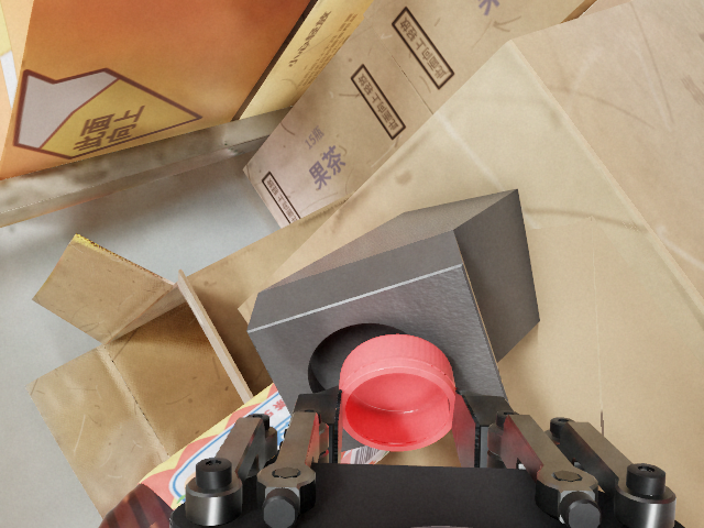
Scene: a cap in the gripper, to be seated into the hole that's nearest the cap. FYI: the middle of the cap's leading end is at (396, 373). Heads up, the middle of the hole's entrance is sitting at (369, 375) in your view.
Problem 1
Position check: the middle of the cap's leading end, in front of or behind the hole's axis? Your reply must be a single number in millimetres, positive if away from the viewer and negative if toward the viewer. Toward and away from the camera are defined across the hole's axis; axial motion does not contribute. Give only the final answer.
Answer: -3.2

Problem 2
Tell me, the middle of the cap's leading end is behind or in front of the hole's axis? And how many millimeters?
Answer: 3.2 mm in front

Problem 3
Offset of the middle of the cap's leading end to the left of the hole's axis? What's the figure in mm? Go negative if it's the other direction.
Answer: -9.5

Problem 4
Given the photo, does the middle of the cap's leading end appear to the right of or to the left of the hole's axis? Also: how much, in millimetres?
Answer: 9.5 mm right

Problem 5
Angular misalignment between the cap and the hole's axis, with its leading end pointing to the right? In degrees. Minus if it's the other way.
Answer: 1

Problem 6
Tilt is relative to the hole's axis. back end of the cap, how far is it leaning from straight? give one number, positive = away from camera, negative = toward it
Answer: +7°

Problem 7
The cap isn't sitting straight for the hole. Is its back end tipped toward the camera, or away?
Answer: Away

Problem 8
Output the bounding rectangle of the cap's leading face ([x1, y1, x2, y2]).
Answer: [341, 332, 450, 411]

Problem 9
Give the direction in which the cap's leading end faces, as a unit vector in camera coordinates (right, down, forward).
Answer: [0.02, -0.56, 0.83]

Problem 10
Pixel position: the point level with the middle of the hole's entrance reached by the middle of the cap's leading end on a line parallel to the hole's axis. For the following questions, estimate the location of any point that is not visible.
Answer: (395, 367)

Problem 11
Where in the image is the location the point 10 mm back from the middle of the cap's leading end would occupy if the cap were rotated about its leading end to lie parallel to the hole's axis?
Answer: (397, 391)
